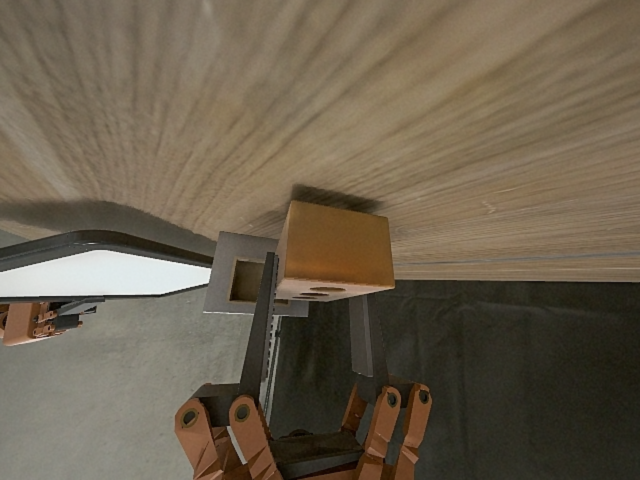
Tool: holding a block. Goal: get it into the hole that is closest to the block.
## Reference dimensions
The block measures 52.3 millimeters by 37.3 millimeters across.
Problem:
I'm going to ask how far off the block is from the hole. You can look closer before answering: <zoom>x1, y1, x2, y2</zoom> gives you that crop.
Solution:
<zoom>200, 180, 390, 370</zoom>
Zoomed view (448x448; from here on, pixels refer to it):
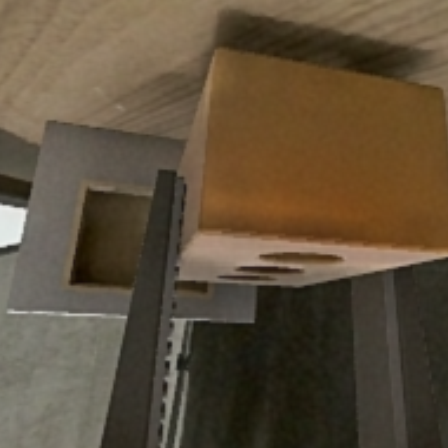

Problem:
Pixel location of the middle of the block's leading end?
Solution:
[237, 233]

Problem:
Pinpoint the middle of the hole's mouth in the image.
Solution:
[147, 239]

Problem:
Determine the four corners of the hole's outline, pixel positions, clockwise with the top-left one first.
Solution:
[87, 184], [217, 199], [207, 293], [68, 285]

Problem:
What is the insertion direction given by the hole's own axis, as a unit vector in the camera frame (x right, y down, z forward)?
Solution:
[-0.30, 0.21, 0.93]

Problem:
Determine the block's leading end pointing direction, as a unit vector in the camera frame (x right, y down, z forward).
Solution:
[-0.29, 0.34, 0.90]

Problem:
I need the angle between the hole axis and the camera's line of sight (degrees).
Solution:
2

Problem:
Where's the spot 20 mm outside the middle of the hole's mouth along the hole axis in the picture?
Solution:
[149, 238]

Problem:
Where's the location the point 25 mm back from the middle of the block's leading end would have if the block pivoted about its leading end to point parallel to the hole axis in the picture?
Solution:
[252, 230]

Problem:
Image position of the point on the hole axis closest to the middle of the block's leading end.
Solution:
[150, 237]

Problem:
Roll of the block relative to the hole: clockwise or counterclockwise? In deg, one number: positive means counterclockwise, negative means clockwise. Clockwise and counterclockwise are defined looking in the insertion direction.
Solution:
1

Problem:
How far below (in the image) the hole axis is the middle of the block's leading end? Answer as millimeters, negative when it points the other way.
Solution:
-2.0

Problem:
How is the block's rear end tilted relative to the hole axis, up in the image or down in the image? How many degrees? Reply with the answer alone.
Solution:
7° up

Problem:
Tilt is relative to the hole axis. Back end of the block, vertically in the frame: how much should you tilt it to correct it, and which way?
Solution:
7°, down

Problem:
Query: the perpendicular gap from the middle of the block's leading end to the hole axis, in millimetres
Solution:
32.6
